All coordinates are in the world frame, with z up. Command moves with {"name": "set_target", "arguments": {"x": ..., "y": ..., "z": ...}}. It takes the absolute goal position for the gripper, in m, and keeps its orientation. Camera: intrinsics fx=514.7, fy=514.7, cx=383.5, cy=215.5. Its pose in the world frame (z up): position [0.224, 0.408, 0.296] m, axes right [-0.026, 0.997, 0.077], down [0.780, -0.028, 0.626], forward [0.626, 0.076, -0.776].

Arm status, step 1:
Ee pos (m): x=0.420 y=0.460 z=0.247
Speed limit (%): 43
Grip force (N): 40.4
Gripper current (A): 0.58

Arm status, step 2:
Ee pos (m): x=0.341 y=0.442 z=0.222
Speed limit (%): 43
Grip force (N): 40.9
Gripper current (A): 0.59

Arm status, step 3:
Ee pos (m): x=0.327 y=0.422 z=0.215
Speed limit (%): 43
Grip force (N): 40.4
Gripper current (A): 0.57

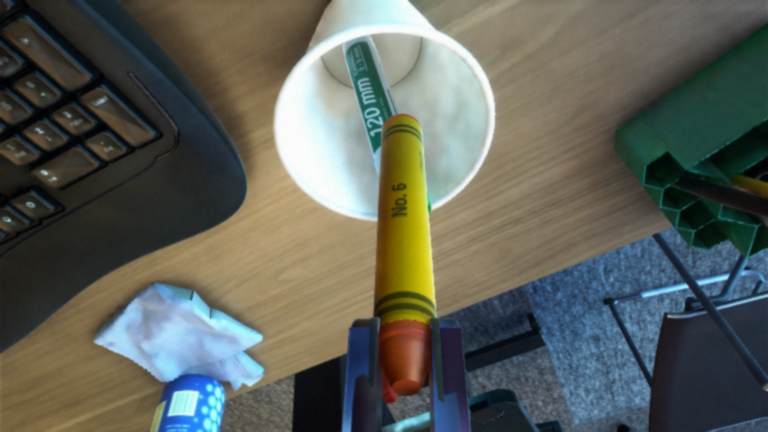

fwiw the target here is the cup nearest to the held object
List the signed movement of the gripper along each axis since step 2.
x=-0.014 y=-0.020 z=-0.007

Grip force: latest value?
40.4 N

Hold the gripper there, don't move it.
{"name": "set_target", "arguments": {"x": 0.327, "y": 0.422, "z": 0.215}}

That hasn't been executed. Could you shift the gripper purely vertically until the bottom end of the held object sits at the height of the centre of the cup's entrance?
{"name": "set_target", "arguments": {"x": 0.327, "y": 0.422, "z": 0.212}}
